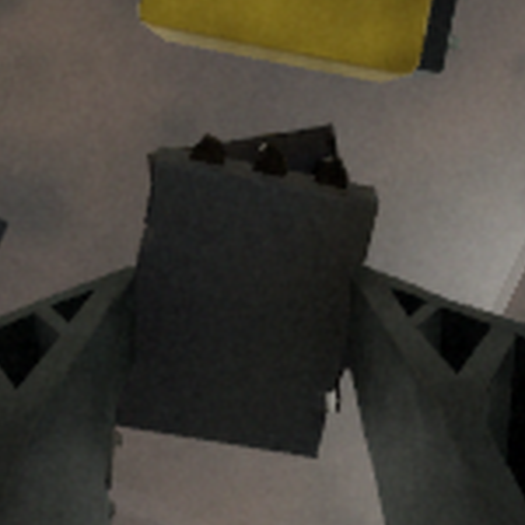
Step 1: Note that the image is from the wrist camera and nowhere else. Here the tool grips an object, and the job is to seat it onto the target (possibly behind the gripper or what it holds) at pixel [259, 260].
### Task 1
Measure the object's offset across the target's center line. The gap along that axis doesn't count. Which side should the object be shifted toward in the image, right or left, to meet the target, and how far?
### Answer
Right, 2 mm
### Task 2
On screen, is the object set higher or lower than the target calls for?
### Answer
lower
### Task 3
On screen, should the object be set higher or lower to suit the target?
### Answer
higher
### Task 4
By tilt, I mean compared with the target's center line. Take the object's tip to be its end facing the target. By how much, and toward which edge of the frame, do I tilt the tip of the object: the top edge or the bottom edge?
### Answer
15° toward the bottom edge
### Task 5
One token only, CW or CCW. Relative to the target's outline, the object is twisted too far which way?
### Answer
CW
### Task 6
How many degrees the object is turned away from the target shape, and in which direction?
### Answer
20° clockwise
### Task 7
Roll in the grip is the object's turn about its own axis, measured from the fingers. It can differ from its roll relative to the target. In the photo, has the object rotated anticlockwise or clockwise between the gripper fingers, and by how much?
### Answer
It has rotated 12° clockwise between the fingers.
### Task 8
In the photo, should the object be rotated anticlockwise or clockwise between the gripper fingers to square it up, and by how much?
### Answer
It should be rotated 12° anticlockwise between the fingers.
